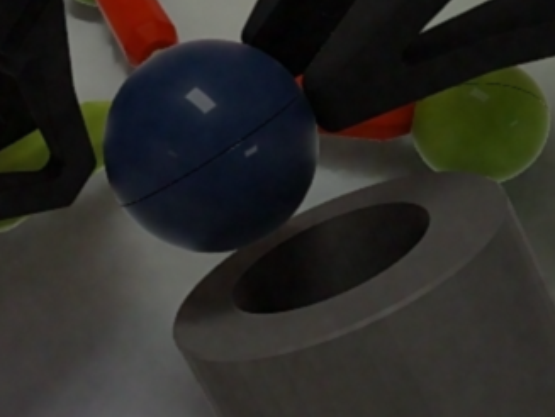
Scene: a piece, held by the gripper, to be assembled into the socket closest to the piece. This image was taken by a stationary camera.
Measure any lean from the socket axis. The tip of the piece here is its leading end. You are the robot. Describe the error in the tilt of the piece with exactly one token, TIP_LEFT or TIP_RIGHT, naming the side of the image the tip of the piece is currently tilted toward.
TIP_RIGHT

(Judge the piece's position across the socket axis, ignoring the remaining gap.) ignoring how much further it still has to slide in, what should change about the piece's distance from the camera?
make it farther

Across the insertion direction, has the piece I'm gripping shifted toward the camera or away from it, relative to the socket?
It has shifted toward the camera.

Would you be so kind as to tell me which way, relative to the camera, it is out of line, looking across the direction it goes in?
Toward the camera

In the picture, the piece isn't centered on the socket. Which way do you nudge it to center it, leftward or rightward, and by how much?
Rightward, 7.3 mm

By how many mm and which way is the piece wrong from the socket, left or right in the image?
7.3 mm left

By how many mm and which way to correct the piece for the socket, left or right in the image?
7.3 mm right

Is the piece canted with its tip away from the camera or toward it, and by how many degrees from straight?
Tip toward the camera, 3°

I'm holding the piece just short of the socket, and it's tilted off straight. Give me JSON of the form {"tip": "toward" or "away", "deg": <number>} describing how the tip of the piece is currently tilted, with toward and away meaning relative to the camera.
{"tip": "toward", "deg": 3}
